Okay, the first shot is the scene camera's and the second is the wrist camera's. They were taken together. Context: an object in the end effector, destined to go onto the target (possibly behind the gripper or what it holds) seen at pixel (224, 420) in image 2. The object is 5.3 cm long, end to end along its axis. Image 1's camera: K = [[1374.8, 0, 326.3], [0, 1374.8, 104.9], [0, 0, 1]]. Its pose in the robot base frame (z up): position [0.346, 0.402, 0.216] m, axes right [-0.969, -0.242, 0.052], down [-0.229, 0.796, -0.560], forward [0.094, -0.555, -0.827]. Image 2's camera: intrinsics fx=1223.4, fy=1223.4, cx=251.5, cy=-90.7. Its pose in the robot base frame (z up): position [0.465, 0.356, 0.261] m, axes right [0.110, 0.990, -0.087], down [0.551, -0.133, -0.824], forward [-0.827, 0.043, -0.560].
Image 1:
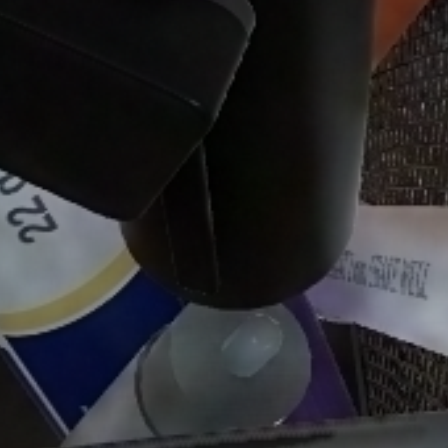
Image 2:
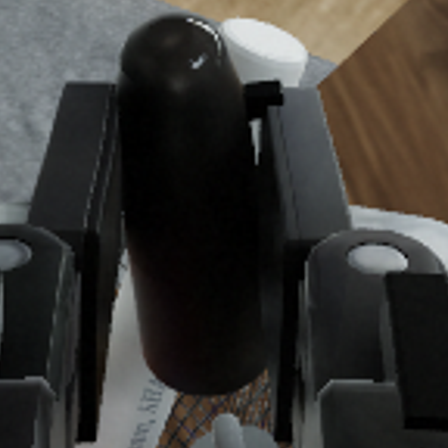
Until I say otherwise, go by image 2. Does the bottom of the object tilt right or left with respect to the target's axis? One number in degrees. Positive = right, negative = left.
-1

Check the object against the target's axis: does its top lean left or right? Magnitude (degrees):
Right, 1°

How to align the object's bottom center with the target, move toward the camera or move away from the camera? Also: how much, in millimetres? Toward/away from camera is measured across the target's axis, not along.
Away, 2 mm

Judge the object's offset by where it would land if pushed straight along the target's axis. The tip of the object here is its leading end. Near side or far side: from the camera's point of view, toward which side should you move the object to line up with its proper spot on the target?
Far side

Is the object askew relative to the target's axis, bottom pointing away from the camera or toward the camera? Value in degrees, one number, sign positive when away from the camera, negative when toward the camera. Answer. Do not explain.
0
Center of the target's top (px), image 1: (260, 329)
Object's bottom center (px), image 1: (237, 202)
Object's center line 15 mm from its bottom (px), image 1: (237, 96)
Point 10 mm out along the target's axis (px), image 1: (261, 279)
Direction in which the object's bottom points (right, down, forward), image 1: [-0.05, 0.54, 0.84]
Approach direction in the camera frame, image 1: [-0.05, 0.56, 0.83]
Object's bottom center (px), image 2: (210, 336)
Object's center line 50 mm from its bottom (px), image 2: (173, 50)
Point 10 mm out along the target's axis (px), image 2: (217, 379)
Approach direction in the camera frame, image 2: [0.09, 0.82, 0.56]
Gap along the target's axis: 22 mm
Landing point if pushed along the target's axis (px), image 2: (226, 433)
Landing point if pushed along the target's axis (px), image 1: (238, 324)
